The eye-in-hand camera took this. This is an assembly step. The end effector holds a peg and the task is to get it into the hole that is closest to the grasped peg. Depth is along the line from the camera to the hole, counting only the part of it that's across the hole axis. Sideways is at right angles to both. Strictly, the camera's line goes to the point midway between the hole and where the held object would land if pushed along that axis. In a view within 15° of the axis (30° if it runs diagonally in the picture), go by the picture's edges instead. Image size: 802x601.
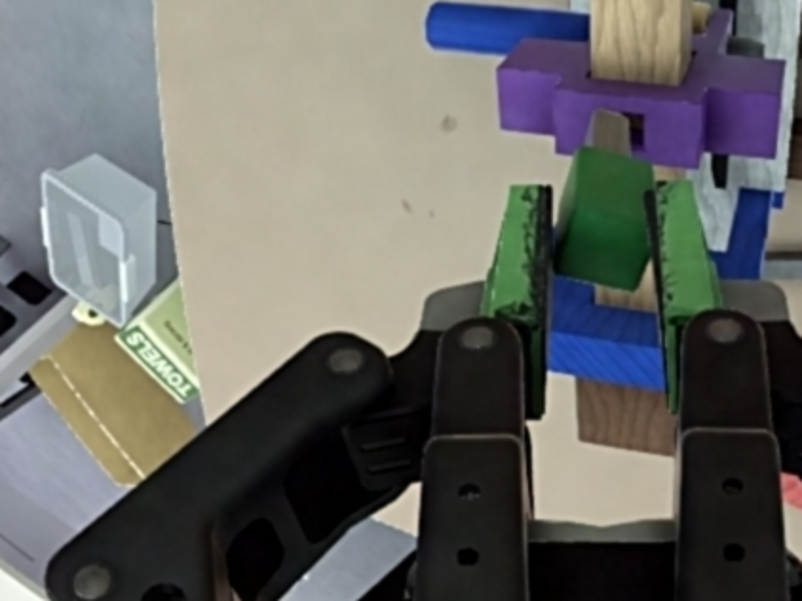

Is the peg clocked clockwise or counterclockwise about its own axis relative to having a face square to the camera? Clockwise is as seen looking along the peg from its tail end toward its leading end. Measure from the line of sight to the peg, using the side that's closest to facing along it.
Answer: Clockwise

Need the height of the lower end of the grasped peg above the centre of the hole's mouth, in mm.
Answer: 9

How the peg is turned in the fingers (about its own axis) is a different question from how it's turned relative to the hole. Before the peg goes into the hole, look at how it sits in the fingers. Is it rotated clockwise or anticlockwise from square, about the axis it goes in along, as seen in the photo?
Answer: It's rotated clockwise from square.

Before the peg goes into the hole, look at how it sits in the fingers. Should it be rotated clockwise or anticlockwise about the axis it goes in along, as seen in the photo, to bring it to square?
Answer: It should be rotated anticlockwise.

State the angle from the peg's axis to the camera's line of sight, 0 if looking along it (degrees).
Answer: 27

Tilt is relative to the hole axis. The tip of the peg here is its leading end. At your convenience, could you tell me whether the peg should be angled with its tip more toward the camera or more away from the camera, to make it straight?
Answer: Toward

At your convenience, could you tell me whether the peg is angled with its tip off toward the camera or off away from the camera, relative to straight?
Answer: Away

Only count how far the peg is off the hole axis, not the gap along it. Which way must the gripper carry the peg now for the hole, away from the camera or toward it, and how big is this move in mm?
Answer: Away from the camera, 6 mm.

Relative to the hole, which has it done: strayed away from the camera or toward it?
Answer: toward

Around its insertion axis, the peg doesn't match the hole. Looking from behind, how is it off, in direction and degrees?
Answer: Clockwise by 17°

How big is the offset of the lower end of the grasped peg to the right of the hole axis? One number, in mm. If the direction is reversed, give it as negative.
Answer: -5

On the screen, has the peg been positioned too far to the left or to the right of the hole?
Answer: It has been positioned too far to the left.

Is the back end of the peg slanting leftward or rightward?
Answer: It slants rightward.

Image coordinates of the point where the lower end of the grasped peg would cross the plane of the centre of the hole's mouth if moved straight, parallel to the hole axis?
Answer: (616, 102)

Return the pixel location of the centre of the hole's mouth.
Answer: (625, 130)

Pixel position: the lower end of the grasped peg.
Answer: (606, 119)
